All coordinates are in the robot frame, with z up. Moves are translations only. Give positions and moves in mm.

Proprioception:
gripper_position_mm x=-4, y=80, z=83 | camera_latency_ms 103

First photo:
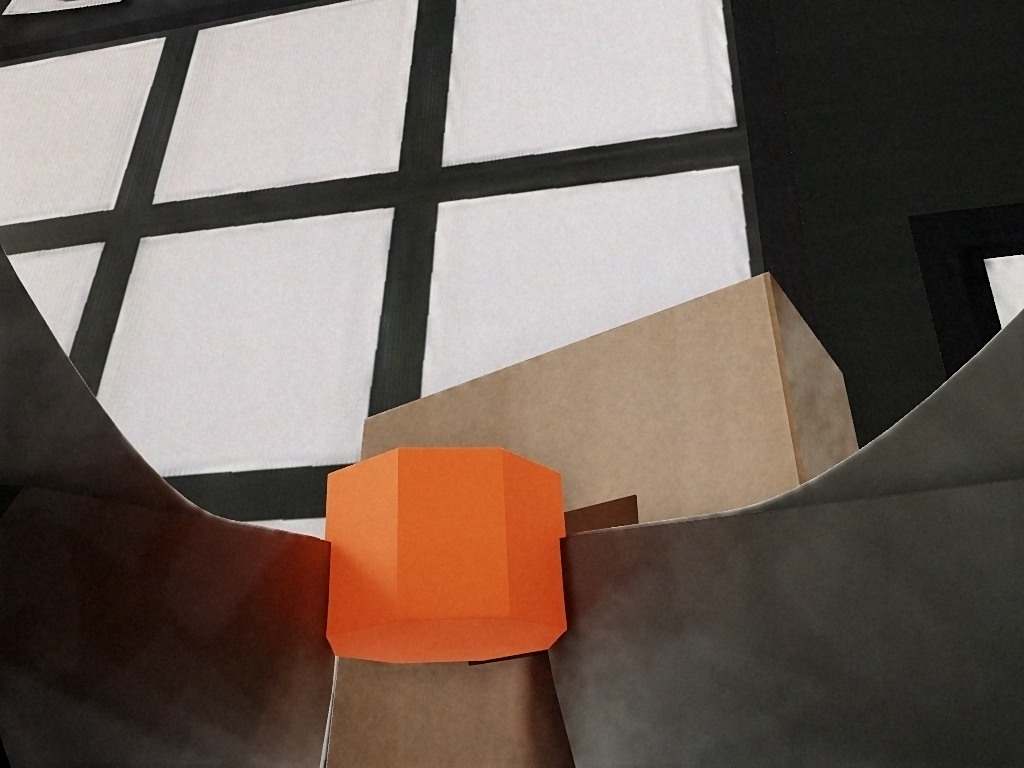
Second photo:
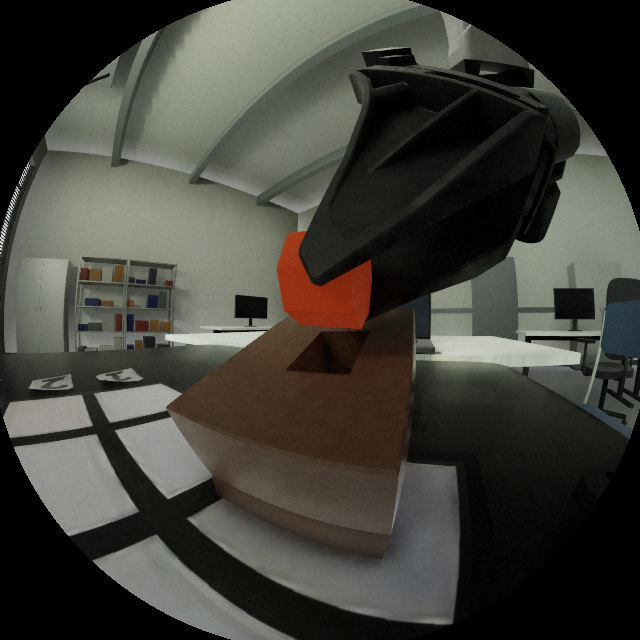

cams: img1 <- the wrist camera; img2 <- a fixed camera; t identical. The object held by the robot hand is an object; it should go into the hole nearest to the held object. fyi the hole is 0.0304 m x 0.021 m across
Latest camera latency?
103 ms
